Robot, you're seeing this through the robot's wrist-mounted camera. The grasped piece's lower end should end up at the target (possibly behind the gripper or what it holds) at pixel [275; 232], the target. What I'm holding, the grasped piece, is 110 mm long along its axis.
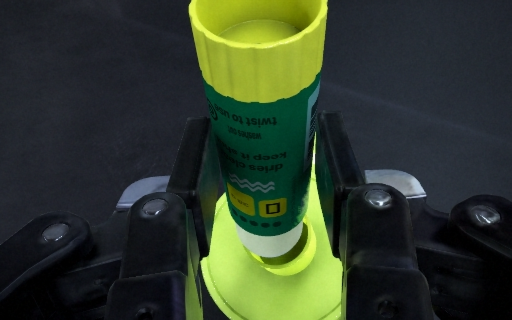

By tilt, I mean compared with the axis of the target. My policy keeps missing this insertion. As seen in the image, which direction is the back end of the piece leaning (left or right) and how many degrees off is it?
Right, 8.8 degrees
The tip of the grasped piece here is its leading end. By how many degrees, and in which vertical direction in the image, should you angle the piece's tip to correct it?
14.9° up
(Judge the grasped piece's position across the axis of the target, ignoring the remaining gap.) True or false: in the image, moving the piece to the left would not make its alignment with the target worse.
False
